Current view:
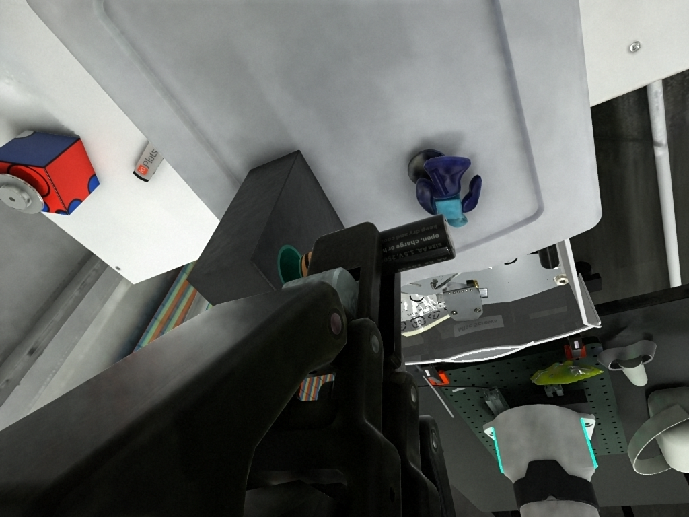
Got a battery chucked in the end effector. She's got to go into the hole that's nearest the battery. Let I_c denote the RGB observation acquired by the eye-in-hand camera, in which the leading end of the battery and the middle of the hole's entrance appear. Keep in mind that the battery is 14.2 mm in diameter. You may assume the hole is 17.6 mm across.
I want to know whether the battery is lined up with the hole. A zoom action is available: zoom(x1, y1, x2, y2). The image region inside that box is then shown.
zoom(170, 150, 470, 450)
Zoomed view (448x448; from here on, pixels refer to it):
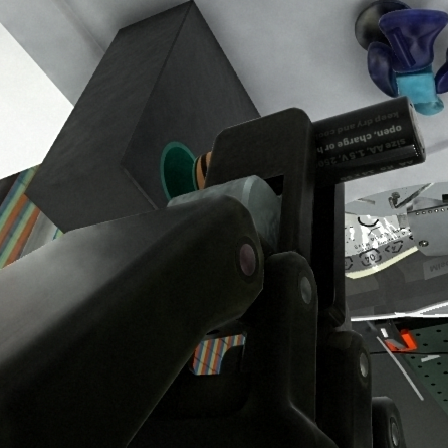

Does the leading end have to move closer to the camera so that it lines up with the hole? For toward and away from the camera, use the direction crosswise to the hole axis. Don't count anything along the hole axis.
no

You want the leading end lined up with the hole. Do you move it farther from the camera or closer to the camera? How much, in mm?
farther, 8 mm

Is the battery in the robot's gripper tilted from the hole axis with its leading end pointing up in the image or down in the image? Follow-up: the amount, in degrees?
0°

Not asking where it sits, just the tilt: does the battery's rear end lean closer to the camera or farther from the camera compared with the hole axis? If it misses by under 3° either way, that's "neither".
neither

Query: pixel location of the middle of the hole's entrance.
(183, 180)

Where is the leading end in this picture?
(202, 186)

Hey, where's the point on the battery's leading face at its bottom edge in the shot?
(209, 213)

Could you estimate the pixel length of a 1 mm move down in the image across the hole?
4.0

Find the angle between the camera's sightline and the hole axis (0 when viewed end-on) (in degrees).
60°

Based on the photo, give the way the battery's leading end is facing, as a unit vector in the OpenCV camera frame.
[-0.90, 0.25, 0.37]

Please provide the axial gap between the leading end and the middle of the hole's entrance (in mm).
9 mm

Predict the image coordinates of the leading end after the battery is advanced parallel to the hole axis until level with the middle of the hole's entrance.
(169, 194)

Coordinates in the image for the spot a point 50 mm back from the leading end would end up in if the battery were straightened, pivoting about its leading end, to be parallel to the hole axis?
(414, 130)

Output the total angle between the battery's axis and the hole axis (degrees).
1°
